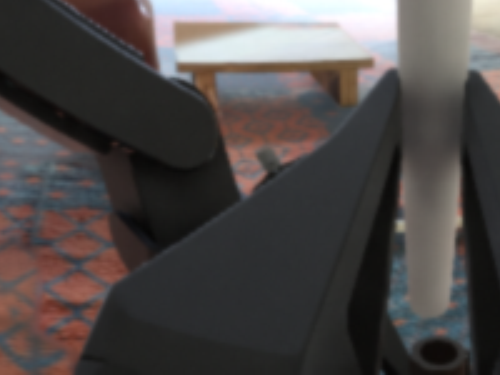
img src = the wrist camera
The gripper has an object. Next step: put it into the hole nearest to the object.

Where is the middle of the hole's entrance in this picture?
[438, 352]

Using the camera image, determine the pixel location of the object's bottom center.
[429, 301]

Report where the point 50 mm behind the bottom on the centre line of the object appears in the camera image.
[430, 227]

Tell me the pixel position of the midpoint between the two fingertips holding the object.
[432, 92]

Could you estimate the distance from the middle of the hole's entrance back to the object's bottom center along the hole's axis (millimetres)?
28 mm

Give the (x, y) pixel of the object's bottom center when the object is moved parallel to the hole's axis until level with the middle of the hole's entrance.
[426, 352]

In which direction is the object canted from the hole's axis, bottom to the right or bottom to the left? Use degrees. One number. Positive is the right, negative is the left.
0

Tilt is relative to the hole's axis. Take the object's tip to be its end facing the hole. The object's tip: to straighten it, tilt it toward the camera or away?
Toward, by 24°.

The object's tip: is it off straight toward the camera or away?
Away, by 24°.

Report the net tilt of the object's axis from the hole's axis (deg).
24 deg
